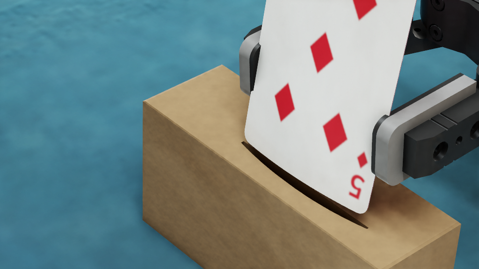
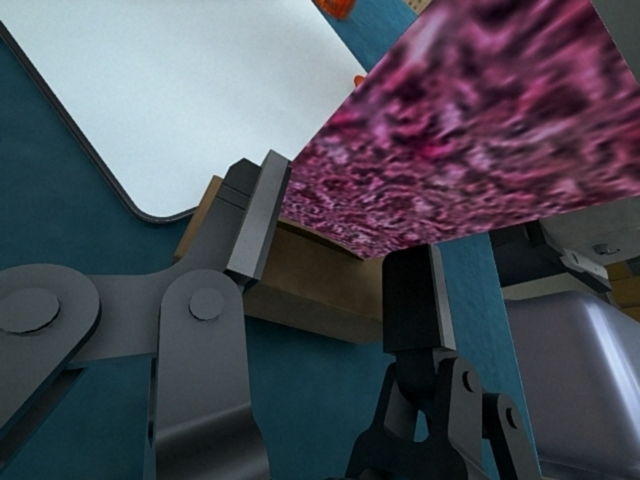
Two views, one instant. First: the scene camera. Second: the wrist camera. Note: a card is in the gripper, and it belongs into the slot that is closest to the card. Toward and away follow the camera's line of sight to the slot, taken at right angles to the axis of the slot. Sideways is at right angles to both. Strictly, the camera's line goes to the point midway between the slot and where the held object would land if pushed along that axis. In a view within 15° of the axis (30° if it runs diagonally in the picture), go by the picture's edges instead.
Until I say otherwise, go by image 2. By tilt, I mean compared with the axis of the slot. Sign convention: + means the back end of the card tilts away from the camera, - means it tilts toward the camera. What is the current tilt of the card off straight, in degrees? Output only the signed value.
-8

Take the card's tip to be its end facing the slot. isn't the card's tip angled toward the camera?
no

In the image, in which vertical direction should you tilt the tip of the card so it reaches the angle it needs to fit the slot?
Down

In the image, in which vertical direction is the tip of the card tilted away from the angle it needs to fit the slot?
Up
